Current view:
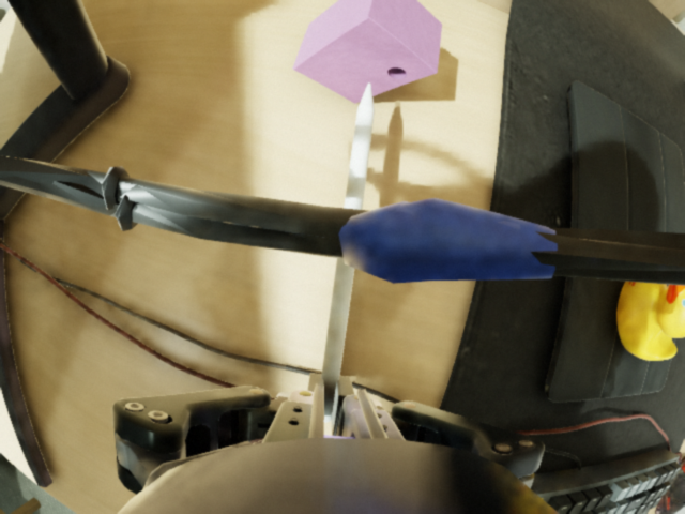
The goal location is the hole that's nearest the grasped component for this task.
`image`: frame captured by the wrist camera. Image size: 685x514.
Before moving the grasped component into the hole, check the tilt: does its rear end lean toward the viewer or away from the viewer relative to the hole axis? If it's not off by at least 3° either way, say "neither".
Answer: neither
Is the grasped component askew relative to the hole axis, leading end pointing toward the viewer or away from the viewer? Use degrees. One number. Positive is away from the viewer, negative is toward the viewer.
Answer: -1
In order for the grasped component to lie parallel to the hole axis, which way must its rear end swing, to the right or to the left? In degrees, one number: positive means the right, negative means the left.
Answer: -4
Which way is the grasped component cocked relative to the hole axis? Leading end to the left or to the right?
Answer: left
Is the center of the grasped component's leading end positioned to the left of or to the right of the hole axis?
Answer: left
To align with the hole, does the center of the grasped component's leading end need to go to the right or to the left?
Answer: right
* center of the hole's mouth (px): (397, 73)
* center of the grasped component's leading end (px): (369, 83)
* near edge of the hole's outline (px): (398, 68)
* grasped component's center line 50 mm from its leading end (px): (358, 168)
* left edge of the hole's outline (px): (387, 71)
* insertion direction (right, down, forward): [0.21, -0.98, 0.05]
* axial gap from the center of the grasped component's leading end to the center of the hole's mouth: 10.2 mm
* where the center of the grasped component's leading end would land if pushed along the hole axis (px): (372, 69)
